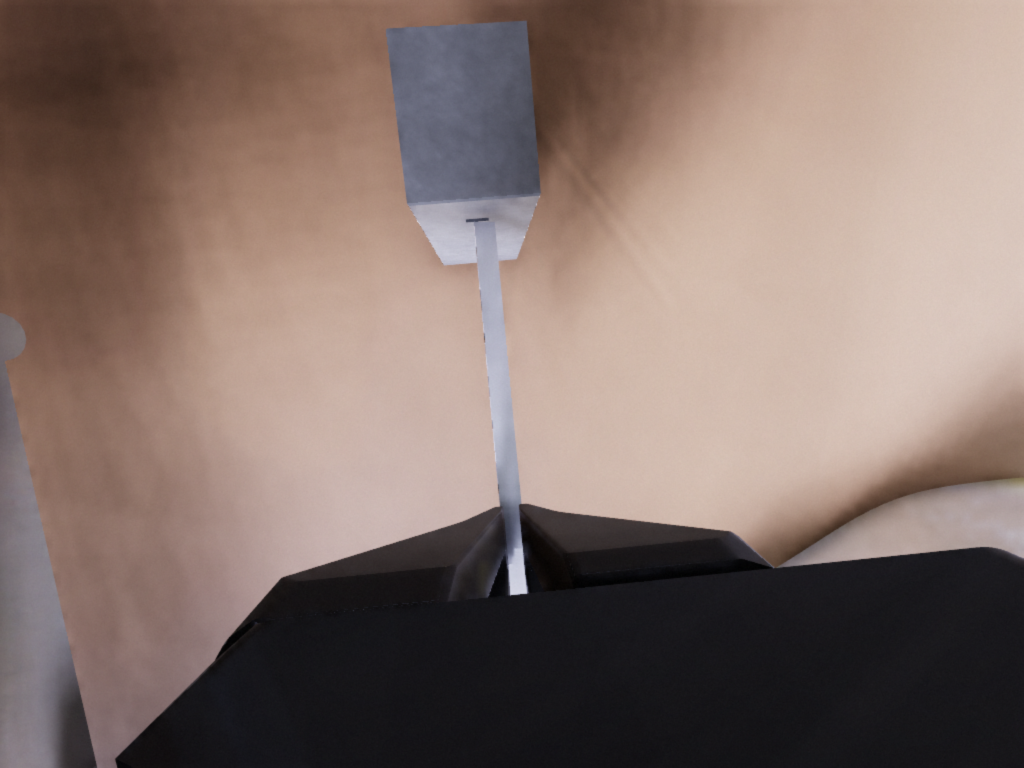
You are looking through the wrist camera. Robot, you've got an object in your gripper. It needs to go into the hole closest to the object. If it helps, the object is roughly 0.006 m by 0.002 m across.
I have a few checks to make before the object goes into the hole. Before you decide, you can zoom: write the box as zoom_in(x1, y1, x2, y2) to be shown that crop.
zoom_in(410, 160, 580, 330)
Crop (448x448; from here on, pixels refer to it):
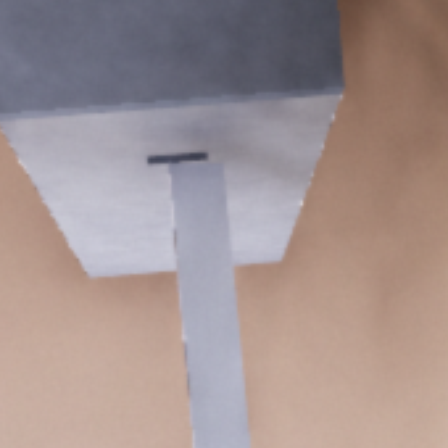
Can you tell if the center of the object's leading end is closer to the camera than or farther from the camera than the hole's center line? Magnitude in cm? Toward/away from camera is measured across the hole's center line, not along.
Closer, 0.78 cm
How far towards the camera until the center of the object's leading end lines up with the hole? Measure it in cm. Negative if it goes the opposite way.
-0.78
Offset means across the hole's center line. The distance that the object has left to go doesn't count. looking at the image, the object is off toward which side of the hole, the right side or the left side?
the right side
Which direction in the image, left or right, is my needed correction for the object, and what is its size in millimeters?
Left, 1.9 mm
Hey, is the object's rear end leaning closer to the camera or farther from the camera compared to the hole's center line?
Closer
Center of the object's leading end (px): (195, 167)
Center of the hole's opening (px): (177, 158)
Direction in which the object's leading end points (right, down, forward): [-0.10, -0.99, 0.05]
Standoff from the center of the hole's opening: 0.34 cm
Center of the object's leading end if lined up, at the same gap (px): (180, 187)
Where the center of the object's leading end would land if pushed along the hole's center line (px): (192, 135)
